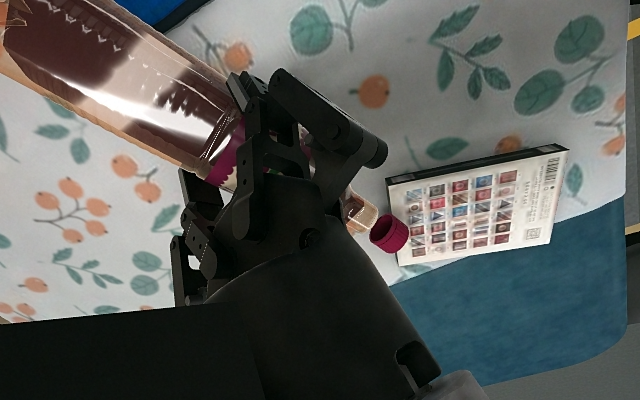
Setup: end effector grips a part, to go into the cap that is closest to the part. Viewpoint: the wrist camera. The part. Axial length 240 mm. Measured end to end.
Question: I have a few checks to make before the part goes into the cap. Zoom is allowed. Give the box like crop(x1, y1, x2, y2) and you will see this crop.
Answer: crop(330, 200, 430, 300)
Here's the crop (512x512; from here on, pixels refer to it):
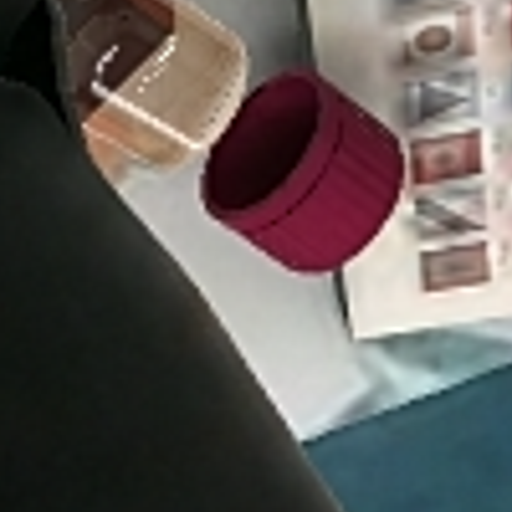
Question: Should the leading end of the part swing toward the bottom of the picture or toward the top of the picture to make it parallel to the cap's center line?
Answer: Down
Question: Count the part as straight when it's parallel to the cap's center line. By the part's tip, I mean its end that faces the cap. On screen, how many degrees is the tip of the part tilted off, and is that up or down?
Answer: 4°, up
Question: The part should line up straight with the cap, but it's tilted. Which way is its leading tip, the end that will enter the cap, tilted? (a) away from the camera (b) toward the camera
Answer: a
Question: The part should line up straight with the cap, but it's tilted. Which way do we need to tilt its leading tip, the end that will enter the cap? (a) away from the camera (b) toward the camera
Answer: b
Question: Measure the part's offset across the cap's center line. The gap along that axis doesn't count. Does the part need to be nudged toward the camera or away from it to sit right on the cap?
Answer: Away from it
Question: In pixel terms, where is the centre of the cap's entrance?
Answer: [262, 143]
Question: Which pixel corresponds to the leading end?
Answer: [190, 98]
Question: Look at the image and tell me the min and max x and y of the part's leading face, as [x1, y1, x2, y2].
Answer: [137, 28, 247, 170]
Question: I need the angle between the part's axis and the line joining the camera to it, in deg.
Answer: 56 deg
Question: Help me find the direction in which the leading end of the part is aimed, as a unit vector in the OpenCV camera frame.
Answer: [0.79, 0.45, 0.41]
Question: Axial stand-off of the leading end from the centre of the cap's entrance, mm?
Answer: 20 mm
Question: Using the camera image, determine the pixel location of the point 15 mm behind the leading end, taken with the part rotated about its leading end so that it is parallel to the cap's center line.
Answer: [119, 49]
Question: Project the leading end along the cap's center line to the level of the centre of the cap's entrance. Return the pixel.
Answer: [282, 161]
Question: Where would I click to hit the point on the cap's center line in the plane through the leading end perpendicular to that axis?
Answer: [173, 82]
